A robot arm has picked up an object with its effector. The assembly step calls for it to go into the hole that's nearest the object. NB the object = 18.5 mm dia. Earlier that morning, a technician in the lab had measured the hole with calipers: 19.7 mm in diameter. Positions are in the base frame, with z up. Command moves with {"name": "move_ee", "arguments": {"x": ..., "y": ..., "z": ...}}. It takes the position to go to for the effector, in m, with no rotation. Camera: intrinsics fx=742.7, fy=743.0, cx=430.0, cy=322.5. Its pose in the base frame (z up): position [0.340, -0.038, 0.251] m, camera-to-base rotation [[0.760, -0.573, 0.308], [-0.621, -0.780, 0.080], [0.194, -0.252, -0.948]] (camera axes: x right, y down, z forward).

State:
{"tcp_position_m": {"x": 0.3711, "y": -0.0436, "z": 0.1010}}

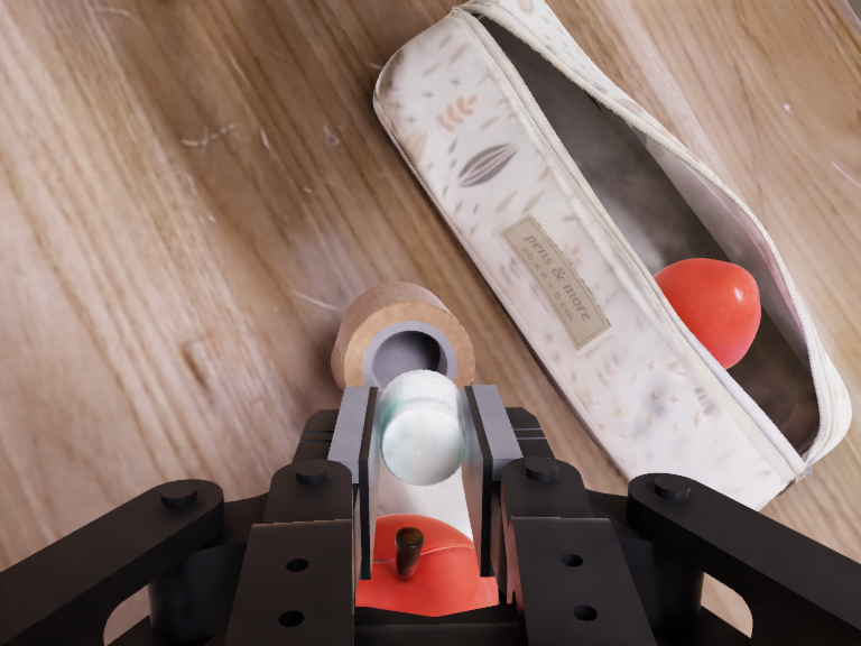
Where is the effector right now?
{"x": 0.3711, "y": -0.0436, "z": 0.1010}
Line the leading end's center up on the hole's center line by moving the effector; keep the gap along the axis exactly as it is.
{"name": "move_ee", "arguments": {"x": 0.3725, "y": -0.0442, "z": 0.1012}}
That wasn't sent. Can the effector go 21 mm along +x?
{"name": "move_ee", "arguments": {"x": 0.3921, "y": -0.0436, "z": 0.1010}}
